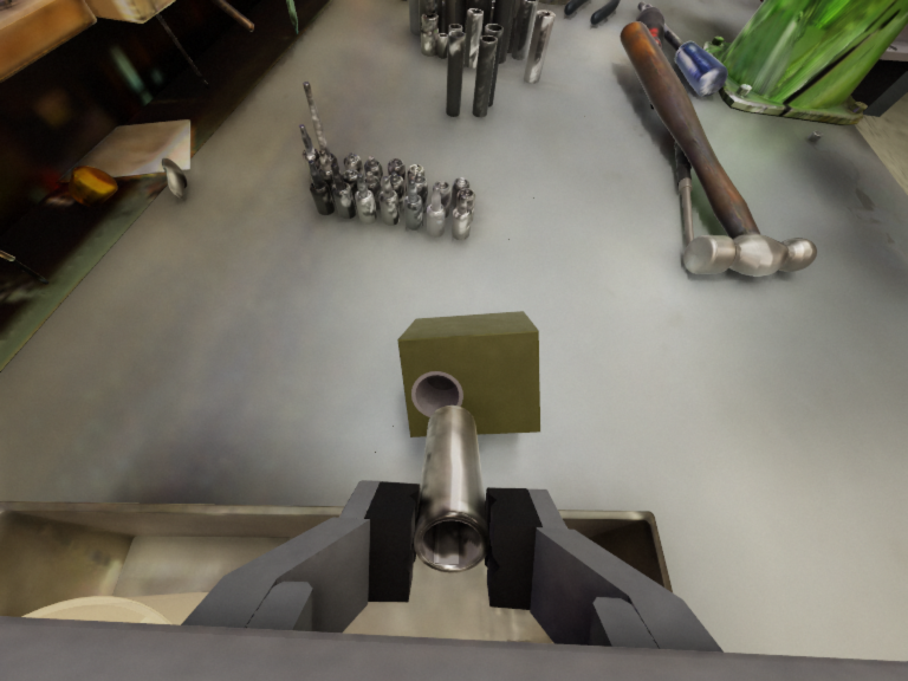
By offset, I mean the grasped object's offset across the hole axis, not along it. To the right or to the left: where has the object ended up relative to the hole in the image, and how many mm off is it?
To the right, 8.1 mm

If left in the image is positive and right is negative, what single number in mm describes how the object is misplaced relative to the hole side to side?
-8.1 mm

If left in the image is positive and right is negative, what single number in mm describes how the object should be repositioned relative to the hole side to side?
+8.1 mm

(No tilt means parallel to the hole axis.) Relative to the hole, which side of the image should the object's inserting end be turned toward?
Right

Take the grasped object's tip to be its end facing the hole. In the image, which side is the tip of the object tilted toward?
Left

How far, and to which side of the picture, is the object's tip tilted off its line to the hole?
4.0° to the left

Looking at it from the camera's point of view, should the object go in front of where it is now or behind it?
behind

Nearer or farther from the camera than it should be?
nearer
